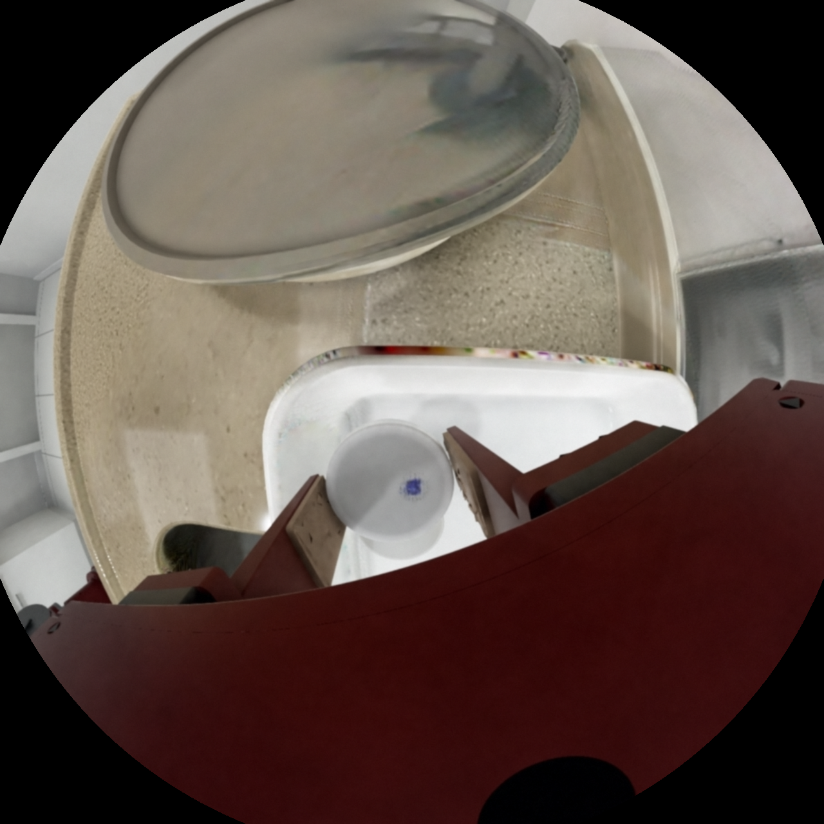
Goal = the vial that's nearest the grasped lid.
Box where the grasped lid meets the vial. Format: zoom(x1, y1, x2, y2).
zoom(240, 300, 590, 650)
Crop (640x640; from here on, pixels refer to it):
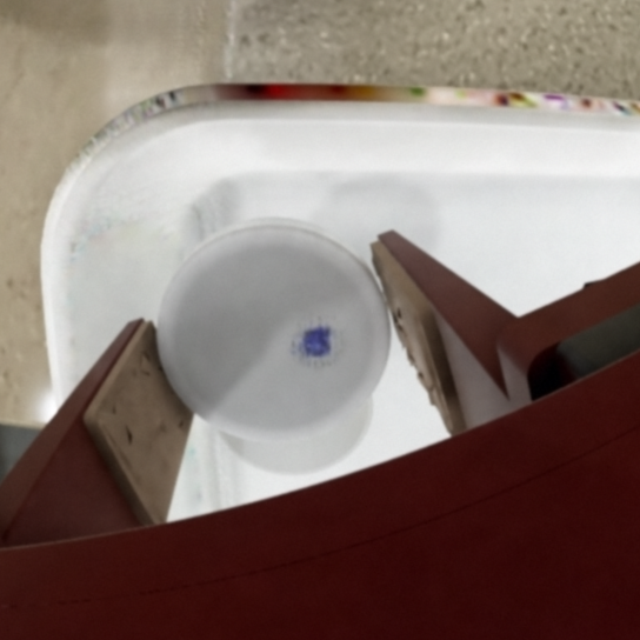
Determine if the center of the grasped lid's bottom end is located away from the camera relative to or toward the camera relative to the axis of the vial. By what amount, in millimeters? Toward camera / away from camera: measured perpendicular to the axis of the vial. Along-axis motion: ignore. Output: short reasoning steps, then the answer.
Leading end at (274, 326), vial at (292, 411)
Gap along the axis ≈ 17.6 mm
Pushed straight on, it lands at (276, 299)
Its miss has a component of 111.9 px toward the camera
Scale that way ≈ 3.89 px/mm
Offset = 111.9 / 3.89 = 28.8 mm
So: toward, 28.8 mm
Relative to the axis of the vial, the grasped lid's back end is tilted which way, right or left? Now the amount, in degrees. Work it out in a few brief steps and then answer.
Leading end at (274, 326)
10 mm back along its center line: (273, 345)
If it were straight, that would be at (272, 345)
The difference has a component of 0.4 px right
At about 5.61 px/mm, that's 0.4 / 5.61 = 0.1 mm
Its back end leans asin(0.1 / 10) = 1° that way, so its leading end points left
So: right, 1°
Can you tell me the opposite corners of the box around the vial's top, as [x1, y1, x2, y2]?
[211, 336, 374, 476]
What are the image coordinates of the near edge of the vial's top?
(293, 336)
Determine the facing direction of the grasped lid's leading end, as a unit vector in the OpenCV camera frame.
[-0.05, -0.13, 0.99]
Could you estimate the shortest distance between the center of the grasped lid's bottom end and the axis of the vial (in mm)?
29.1 mm
